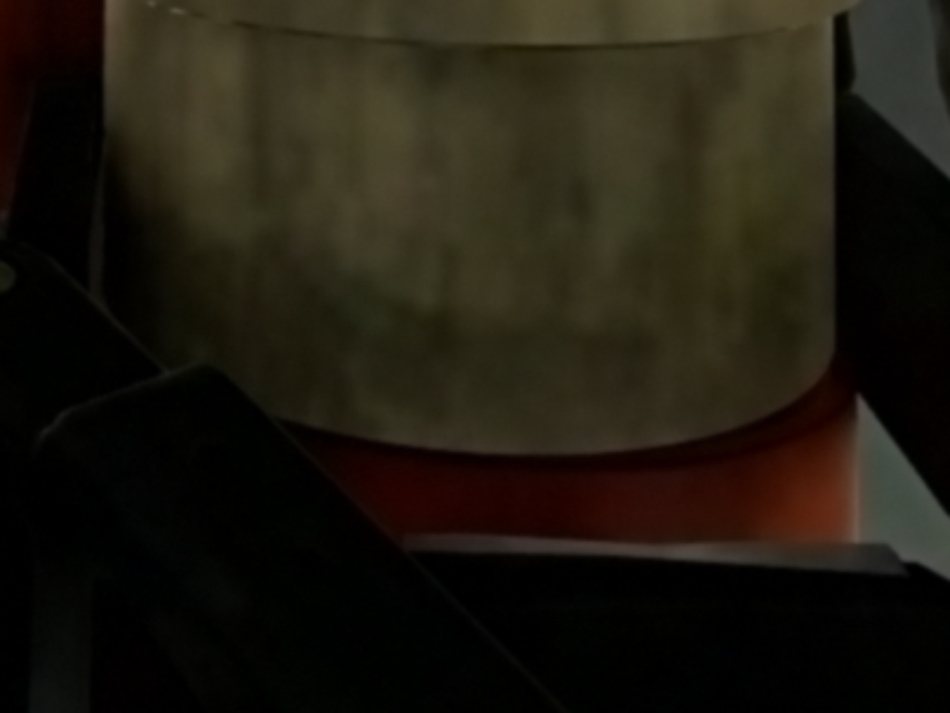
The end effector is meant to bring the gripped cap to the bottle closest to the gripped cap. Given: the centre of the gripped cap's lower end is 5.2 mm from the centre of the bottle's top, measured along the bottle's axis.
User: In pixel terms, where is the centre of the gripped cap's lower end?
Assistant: (456, 305)

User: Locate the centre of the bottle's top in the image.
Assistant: (457, 277)

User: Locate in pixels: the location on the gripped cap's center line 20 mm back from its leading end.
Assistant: (451, 515)

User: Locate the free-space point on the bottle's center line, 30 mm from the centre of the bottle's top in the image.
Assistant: (457, 594)

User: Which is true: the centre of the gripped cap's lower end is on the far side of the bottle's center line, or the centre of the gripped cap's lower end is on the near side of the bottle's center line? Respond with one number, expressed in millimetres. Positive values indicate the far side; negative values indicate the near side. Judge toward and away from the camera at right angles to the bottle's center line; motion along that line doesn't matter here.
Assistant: 6.4

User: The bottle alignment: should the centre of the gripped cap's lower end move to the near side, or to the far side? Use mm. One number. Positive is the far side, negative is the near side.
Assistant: -6.4

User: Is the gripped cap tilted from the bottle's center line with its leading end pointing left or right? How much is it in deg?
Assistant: Right, 1.4 degrees

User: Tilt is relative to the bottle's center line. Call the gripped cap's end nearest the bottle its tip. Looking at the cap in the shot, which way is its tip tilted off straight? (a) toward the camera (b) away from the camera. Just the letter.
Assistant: b

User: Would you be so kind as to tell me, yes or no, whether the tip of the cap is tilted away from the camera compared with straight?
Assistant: Yes

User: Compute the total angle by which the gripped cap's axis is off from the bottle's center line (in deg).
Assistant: 4.9 degrees
